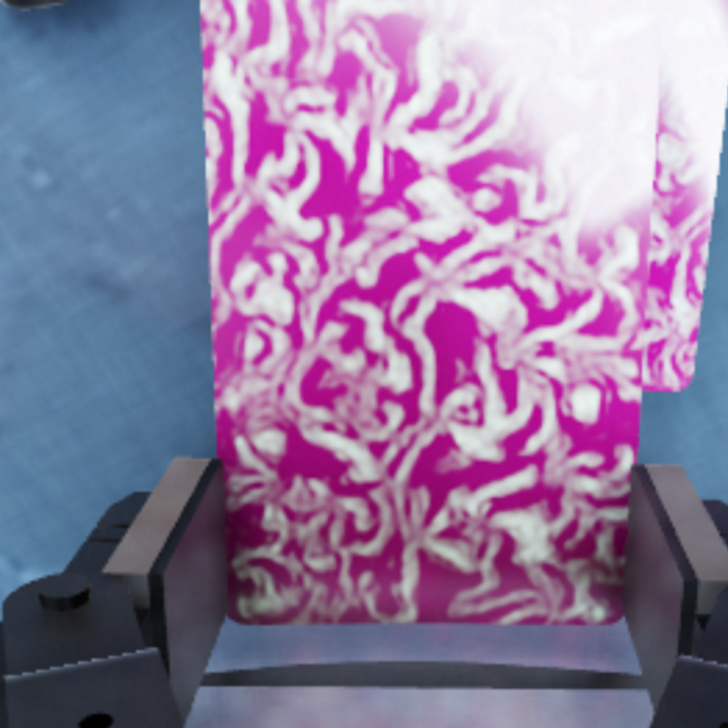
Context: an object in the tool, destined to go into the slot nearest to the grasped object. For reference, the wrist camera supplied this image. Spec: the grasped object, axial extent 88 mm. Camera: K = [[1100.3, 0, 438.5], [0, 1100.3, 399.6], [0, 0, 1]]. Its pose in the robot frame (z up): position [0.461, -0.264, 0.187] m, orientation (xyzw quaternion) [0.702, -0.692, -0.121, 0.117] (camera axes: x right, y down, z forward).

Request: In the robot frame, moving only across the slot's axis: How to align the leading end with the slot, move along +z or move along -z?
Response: +z
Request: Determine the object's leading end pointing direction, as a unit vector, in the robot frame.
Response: [-1.00, 0.00, 0.10]
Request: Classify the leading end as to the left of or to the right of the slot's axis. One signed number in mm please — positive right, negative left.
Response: 0.2
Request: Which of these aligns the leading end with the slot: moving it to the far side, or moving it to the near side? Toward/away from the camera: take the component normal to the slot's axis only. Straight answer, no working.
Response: Near side
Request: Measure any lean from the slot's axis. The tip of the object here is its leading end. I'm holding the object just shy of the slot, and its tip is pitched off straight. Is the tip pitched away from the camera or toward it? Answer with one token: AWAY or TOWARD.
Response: TOWARD
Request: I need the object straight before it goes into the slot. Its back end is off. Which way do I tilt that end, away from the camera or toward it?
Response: Toward the camera.
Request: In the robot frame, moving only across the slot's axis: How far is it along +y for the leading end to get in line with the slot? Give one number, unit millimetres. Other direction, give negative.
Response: 0.1
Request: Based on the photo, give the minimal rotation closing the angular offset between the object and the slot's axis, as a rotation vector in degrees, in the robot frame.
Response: [0, -6, 0]
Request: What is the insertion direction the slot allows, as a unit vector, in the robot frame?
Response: [-1.00, 0.00, 0.00]
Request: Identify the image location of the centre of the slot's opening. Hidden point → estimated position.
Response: [424, 674]
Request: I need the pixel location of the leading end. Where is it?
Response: [426, 624]
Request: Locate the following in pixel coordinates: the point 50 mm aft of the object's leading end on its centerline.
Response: [429, 271]
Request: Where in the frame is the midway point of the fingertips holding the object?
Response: [427, 533]
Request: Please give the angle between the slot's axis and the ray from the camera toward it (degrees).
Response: 57°
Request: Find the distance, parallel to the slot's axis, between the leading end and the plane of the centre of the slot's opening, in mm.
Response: 5.4 mm
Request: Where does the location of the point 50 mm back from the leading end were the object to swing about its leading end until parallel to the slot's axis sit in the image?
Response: [429, 278]
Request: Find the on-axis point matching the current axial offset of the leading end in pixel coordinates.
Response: [424, 640]
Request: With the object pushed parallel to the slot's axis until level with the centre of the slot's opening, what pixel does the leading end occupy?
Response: [425, 656]
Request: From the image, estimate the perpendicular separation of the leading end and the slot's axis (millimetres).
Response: 4.4 mm
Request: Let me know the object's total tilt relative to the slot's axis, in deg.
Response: 6°
